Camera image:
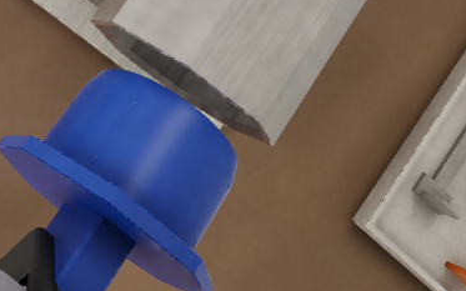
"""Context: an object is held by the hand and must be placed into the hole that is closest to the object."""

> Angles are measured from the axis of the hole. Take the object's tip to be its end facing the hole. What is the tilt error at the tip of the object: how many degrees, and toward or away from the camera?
14° away from the camera

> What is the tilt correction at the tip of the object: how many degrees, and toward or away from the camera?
14° toward the camera

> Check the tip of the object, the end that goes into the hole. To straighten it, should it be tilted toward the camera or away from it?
Toward the camera

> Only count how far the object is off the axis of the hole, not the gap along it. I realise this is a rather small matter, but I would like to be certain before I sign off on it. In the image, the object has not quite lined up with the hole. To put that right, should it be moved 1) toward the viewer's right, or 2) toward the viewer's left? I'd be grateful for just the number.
2

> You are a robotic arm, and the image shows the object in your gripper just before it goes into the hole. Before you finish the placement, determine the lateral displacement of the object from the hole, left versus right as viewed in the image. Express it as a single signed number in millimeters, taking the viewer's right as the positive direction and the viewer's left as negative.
+3.2 mm

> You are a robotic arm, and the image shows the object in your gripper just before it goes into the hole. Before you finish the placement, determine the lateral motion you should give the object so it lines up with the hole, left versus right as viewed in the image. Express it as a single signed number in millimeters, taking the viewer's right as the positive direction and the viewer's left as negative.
-3.2 mm
